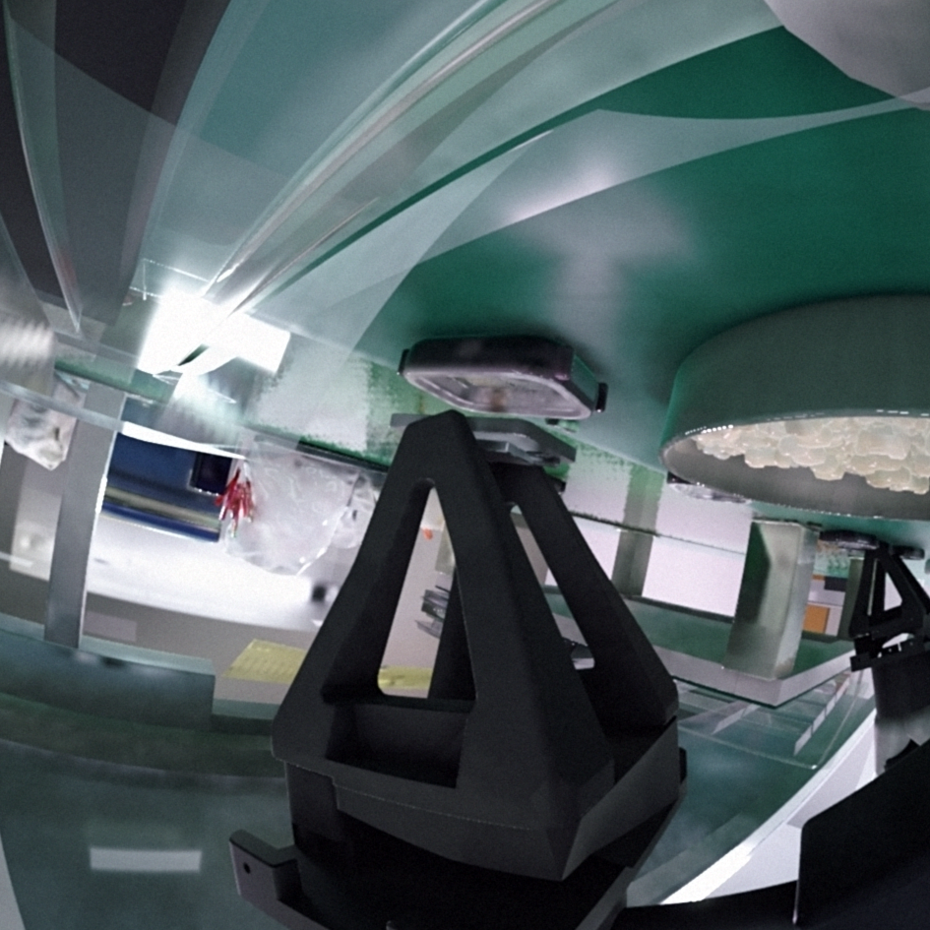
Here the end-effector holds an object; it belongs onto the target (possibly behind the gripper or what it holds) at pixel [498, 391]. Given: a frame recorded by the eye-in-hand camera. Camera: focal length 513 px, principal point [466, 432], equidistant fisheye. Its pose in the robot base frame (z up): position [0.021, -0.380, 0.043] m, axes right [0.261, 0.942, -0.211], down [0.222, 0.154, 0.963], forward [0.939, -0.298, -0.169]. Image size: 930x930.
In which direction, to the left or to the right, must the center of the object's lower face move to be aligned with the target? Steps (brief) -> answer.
Leading end at [484, 432], target at [498, 391]
Gap along the axis ≈ 11.6 mm
Pushed straight on, it lands at [494, 385]
Its miss has a component of 5.5 px to the left
Scale that way ≈ 4.04 px/mm
Offset = 5.5 / 4.04 = 1.4 mm
Answer: right
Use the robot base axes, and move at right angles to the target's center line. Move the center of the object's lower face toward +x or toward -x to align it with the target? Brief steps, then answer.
Move to the right ≈ 1.4 mm, along [0.26, 0.96, 0.00]
Move further from the camera ≈ 4.6 mm, along [0.96, -0.26, 0.00]
x: 1.4 × 0.26 + 4.6 × 0.96 = 4.8 mm
Answer: +x
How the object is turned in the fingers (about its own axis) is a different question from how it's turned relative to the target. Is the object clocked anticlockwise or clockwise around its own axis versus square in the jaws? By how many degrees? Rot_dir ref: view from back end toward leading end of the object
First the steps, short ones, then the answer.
Across its leading end, its midline runs from [424, 428] to [556, 436]
Square in the fingers, that would run from [425, 428] to [555, 436]
So it's rolled about 1° clockwise
Answer: clockwise, 1 deg
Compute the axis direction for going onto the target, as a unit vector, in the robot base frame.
[0.00, 0.00, -1.00]
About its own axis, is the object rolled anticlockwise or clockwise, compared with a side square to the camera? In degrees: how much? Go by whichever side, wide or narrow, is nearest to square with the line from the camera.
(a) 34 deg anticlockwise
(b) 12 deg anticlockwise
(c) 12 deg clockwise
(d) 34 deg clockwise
a
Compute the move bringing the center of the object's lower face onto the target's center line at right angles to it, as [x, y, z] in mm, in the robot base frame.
[4.8, 0.1, 0.0]
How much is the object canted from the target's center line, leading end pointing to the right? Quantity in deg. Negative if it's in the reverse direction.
-1
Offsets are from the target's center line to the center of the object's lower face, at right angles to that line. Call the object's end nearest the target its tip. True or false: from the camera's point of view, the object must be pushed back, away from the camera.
True
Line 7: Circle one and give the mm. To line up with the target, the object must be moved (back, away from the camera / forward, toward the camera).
Back, away from the camera, 4.6 mm
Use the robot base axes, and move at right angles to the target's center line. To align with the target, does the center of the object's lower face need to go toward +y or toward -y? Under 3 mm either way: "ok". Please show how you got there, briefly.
Move to the right ≈ 1.4 mm, along [0.26, 0.96, 0.00]
Move further from the camera ≈ 4.6 mm, along [0.96, -0.26, 0.00]
y: 1.4 × 0.96 + 4.6 × -0.26 = 0.1 mm
Answer: ok
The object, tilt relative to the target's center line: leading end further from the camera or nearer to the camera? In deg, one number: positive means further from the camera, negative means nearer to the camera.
0
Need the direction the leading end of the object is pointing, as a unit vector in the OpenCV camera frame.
[0.19, -0.97, 0.18]
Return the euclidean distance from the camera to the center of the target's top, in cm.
12.9 cm
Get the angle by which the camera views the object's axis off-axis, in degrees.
80 deg
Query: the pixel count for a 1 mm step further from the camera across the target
1.0
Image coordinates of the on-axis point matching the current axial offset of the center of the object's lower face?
[489, 436]
